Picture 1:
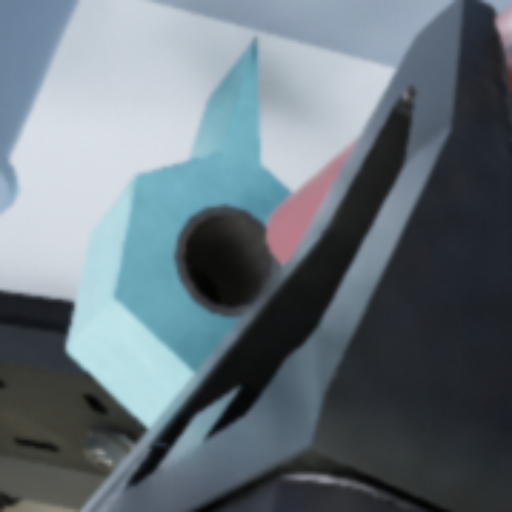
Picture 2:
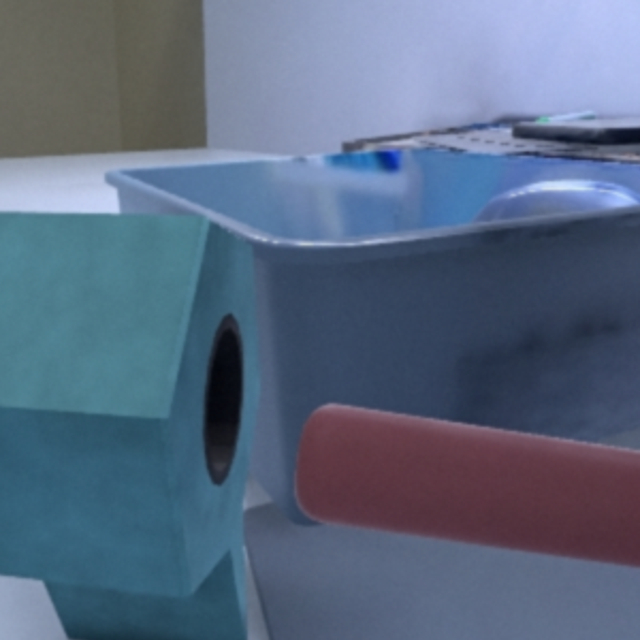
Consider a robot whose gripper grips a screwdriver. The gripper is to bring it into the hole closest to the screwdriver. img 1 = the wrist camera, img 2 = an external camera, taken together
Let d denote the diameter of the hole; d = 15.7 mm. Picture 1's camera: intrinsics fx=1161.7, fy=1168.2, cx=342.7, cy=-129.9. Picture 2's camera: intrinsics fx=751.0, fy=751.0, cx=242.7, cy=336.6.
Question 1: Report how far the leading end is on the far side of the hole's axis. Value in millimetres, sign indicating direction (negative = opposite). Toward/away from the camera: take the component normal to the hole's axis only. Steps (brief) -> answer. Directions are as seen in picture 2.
Picture 2: leading end at (300, 458), hole at (225, 399)
Picture 1: leading end at (292, 242), hole at (228, 259)
Let g be the gap along the axis, d the offset away from picture 2's camera, and s the offset downward in picture 2
s ≈ 5.6 mm
In picture 2 it looks 7.9 mm out along the axis: 0.97 g + 0.22 d - 0.01 s = 7.9
In picture 1 it looks 5.2 mm across the axis (down is positive): -1.0 d + 0.01 s = 5.2
Solving: g = 9.4 mm, d = -5.1 mm
Answer: -5.1

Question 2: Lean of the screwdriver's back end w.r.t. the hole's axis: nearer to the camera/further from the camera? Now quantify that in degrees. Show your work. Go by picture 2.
If it were straight, the screwdriver would be seen about 83° from end-on
It's seen about 83° from end-on
Its back end leans 83 - 83 = 0°
Answer: 0°

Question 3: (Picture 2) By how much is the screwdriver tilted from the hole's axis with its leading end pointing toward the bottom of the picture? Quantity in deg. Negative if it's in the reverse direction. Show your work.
Leading end at (300, 458)
20 mm back along its center line: (508, 491)
If it were straight, that would be at (509, 476)
The difference has a component of 14.6 px toward the bottom of the picture
At about 10.67 px/mm, that's 14.6 / 10.67 = 1.4 mm
Its back end leans asin(1.4 / 20) = 4° that way, so its leading end points toward the top of the picture
Answer: -4

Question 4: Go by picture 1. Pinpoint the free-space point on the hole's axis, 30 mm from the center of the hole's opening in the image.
(300, 189)

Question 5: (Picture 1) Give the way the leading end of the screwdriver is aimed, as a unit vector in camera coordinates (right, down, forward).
[-0.48, 0.60, 0.64]

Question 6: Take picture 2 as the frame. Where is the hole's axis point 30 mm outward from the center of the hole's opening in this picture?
(510, 418)

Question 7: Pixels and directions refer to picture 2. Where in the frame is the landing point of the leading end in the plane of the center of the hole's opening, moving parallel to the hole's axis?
(210, 451)

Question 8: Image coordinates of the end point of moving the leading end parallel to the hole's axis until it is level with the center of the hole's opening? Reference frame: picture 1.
(270, 262)
